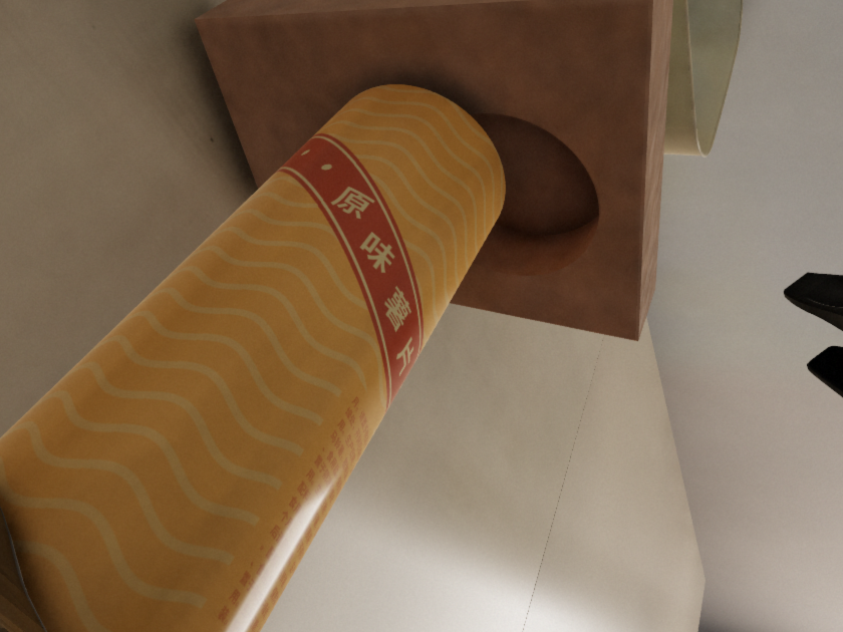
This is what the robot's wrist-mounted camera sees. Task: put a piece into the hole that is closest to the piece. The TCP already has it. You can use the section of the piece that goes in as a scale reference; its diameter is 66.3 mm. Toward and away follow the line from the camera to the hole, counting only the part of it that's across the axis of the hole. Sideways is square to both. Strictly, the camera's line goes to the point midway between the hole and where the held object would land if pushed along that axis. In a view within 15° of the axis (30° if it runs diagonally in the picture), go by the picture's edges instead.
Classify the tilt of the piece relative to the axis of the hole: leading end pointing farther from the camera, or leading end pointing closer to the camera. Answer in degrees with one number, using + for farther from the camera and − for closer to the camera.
1

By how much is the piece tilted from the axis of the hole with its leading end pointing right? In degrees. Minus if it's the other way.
-1

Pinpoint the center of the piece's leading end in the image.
(413, 172)

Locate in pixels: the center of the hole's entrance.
(499, 200)

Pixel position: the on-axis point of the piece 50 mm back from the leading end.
(345, 260)

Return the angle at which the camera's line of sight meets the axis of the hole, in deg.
41°

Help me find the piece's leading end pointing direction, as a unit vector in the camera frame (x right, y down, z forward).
[0.46, -0.62, 0.64]

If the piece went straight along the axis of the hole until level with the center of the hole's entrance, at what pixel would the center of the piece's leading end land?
(423, 160)

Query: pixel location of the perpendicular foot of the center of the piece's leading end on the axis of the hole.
(491, 214)

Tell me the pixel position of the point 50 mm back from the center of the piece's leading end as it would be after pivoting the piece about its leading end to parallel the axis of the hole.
(341, 260)
